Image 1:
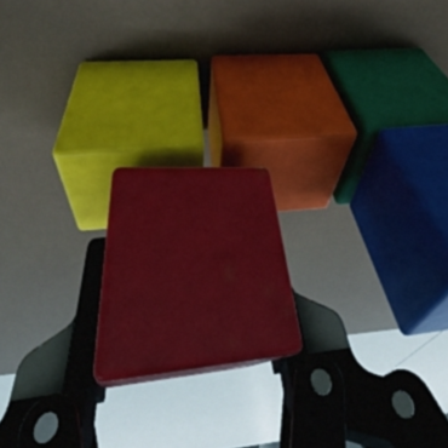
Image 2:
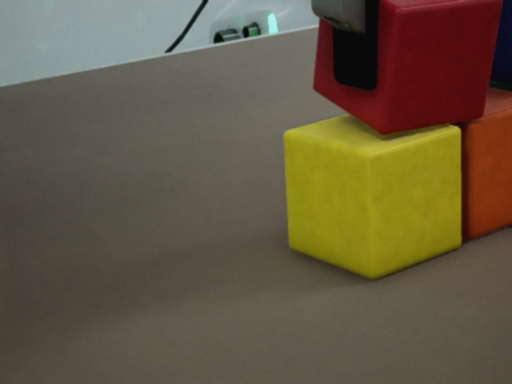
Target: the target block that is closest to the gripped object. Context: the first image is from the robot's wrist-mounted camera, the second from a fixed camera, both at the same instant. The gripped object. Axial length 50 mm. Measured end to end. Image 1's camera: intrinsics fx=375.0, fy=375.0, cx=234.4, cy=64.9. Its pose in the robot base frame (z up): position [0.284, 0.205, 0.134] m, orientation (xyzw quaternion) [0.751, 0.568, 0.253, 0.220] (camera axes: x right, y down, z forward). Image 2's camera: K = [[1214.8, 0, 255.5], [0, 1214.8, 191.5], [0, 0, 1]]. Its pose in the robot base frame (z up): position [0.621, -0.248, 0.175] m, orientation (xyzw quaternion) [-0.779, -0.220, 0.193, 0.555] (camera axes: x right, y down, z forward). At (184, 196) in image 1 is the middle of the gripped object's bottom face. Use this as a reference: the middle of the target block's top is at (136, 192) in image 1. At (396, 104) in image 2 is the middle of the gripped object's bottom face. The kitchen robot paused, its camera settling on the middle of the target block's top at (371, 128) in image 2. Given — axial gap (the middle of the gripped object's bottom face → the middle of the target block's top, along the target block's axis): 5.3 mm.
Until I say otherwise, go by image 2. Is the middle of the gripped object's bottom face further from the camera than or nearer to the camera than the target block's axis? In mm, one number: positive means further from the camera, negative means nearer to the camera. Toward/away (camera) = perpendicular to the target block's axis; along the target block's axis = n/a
15.0
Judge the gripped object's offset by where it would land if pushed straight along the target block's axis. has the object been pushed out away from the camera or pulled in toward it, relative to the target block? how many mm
pushed out away from the camera, 15.0 mm
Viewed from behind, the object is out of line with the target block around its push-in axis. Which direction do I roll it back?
Counterclockwise
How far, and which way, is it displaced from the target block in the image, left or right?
10.0 mm right
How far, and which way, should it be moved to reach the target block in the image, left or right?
10.0 mm left
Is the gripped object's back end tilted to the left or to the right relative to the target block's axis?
right
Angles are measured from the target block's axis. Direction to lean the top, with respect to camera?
Away from the camera.
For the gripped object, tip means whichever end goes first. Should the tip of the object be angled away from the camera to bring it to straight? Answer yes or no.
no
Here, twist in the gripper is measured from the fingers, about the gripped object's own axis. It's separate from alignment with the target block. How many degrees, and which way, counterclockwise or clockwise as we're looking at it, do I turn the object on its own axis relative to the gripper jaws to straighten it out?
10 degrees counterclockwise
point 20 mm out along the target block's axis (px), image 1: (131, 246)
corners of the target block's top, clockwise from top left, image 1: (50, 154), (204, 145), (201, 222), (78, 232)
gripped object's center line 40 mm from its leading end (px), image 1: (188, 330)
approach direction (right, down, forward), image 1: [-0.13, -0.62, 0.78]
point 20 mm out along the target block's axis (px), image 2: (369, 77)
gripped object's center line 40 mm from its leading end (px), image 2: (409, 7)
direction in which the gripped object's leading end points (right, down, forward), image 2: [-0.07, 0.89, 0.44]
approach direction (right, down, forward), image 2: [0.06, 0.95, 0.31]
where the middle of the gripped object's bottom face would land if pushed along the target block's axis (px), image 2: (396, 117)
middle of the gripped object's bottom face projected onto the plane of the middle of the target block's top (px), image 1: (183, 183)
